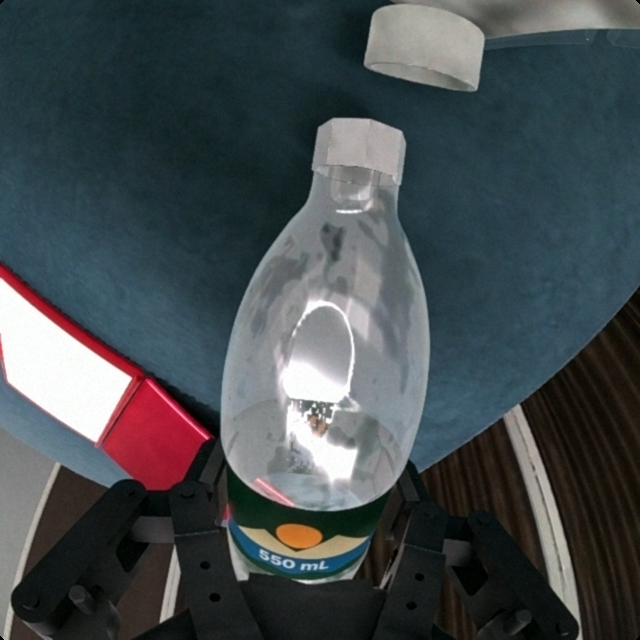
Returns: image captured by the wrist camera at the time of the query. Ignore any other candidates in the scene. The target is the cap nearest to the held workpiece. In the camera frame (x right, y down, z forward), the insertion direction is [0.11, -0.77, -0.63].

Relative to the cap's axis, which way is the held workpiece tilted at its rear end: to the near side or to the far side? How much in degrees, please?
23 deg to the near side
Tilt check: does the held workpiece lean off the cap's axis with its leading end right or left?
left
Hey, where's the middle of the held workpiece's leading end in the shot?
[363, 134]
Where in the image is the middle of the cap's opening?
[420, 76]
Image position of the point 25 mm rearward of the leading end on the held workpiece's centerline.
[351, 212]
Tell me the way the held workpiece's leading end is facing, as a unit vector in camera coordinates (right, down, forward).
[0.14, -0.95, -0.27]
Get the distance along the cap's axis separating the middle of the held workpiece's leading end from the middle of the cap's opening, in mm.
21.2
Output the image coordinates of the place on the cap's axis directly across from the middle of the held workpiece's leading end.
[408, 143]
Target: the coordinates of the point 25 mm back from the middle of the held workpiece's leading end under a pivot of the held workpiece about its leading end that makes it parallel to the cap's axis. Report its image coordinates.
[350, 209]
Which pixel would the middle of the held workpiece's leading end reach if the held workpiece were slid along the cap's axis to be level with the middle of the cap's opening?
[373, 68]
